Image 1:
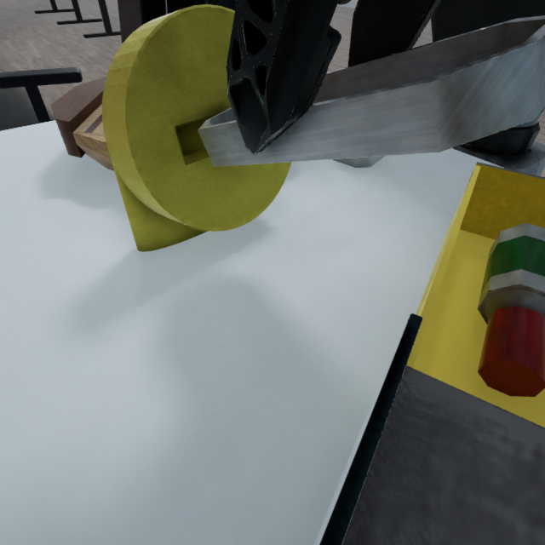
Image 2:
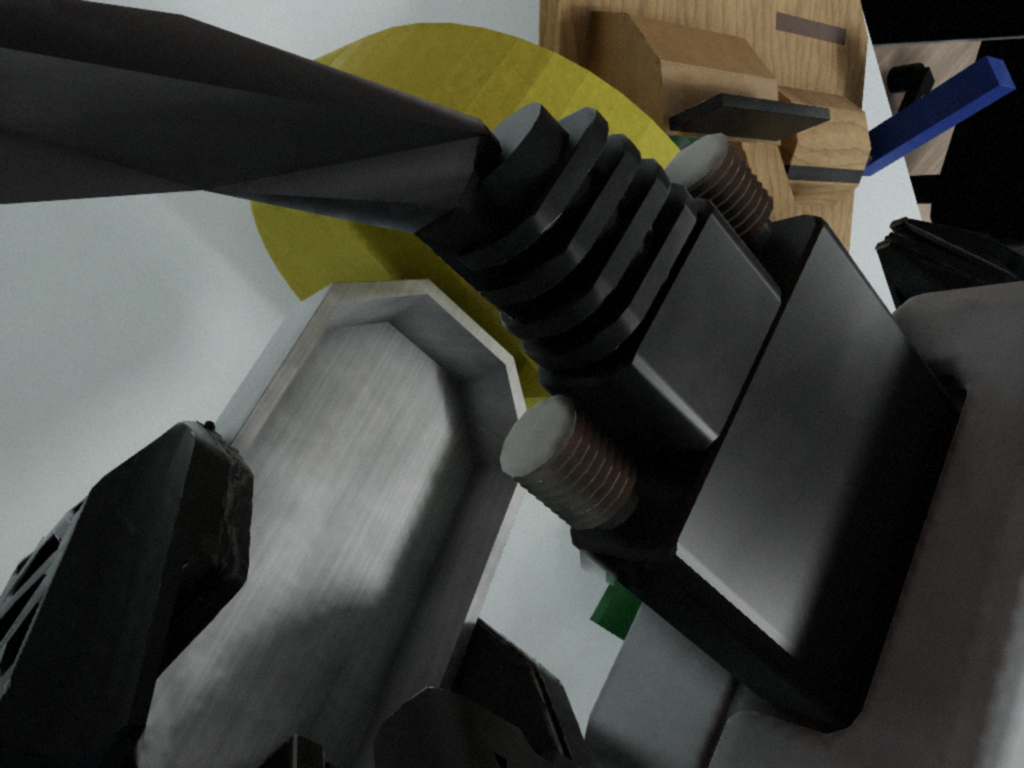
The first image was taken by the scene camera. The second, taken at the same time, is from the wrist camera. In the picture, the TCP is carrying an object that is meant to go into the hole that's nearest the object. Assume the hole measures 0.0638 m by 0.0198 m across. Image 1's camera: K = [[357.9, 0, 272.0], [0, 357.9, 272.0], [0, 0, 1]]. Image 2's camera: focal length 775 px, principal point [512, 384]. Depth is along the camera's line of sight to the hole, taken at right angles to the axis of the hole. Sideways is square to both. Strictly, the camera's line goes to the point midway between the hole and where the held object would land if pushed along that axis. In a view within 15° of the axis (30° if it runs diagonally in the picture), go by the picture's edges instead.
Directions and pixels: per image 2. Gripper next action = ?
Swing the object's back end 4° left and 6° farther from the camera, pivoting on its leading end. Twist it 8° clockwise, as seen from its back end. Shift the object 2.6 mm farther from the camera. Then push it straight in.
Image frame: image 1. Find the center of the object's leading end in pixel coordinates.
[231, 127]
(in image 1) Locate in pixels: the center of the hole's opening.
[227, 130]
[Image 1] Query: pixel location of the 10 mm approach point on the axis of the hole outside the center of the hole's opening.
[239, 131]
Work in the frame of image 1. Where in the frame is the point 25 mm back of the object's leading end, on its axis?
[261, 121]
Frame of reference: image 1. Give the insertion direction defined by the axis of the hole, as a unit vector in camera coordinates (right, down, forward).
[-0.69, -0.29, 0.66]
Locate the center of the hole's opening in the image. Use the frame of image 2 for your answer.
[457, 315]
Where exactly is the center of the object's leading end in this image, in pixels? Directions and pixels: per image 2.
[449, 329]
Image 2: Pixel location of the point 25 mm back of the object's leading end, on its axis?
[406, 414]
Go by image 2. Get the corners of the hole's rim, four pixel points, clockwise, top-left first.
[345, 225], [397, 209], [559, 396], [504, 398]
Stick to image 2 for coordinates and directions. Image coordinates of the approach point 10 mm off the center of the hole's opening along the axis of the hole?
[438, 347]
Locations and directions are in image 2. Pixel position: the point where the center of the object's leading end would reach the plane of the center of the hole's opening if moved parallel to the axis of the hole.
[460, 311]
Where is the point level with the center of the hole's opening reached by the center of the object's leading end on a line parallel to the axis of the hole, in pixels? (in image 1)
[225, 127]
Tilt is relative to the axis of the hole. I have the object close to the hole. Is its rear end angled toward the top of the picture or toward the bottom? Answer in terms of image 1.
Top
